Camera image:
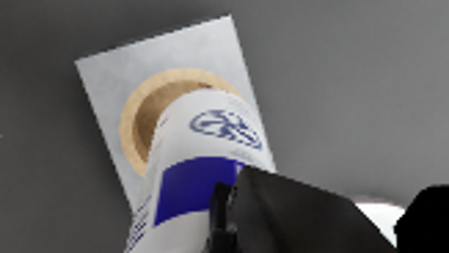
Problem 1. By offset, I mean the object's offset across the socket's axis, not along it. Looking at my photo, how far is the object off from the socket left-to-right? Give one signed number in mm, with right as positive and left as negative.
+13 mm
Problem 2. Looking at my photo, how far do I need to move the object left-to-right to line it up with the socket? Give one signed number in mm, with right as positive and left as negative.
-13 mm
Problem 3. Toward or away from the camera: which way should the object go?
Away from the camera
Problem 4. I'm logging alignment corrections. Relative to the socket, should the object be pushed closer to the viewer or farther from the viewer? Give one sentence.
It should be pushed farther from the viewer.
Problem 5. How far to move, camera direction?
5 mm away from the camera.
